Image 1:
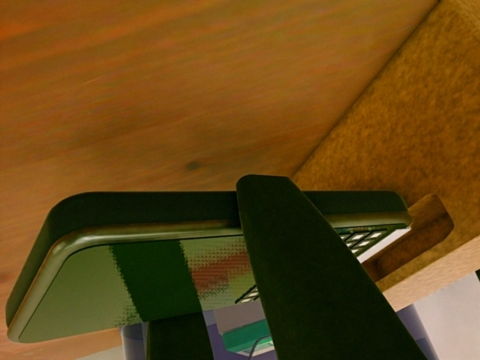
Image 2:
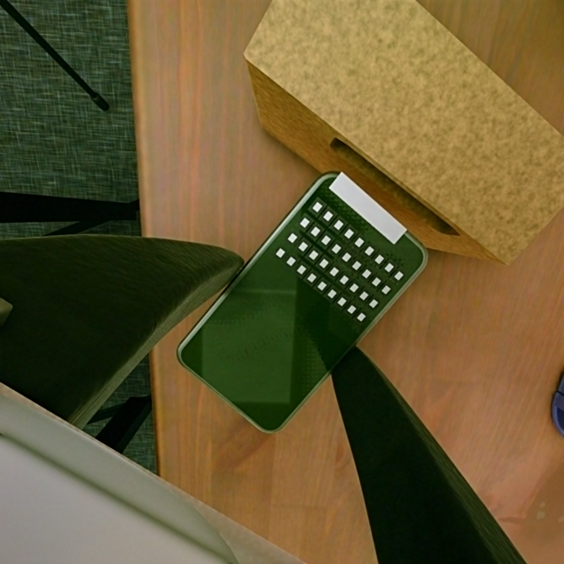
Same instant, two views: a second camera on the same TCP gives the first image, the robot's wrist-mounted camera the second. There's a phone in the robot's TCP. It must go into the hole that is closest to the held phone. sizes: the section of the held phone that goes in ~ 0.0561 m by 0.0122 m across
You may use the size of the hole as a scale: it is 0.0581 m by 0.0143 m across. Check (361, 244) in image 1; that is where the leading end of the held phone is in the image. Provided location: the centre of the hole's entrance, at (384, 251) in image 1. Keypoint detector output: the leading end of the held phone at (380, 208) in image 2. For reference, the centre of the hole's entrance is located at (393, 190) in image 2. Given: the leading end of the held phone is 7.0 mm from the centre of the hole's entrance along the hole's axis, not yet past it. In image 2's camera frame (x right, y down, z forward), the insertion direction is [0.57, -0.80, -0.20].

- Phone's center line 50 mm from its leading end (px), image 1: (234, 259)
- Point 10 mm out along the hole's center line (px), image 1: (361, 254)
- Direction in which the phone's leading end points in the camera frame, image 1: [0.86, -0.01, 0.51]
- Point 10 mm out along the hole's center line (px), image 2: (376, 213)
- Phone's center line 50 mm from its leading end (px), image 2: (301, 305)
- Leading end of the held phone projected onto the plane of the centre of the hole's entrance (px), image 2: (392, 193)
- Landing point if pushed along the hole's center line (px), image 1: (376, 242)

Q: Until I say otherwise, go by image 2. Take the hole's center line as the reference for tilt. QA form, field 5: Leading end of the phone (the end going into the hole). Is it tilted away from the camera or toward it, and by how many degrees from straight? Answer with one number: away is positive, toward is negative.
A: 2.7°

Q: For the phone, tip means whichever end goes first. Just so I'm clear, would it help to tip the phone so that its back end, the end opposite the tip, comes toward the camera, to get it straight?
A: No

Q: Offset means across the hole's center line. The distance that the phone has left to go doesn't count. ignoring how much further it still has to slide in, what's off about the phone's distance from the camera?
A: it's too far

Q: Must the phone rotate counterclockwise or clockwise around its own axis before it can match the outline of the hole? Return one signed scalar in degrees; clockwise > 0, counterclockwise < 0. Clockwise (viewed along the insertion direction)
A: 0.4

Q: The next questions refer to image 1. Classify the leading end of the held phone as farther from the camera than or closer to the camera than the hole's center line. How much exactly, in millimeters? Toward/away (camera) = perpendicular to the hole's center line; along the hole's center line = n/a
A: Farther, 2.9 mm

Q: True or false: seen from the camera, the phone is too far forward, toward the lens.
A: False
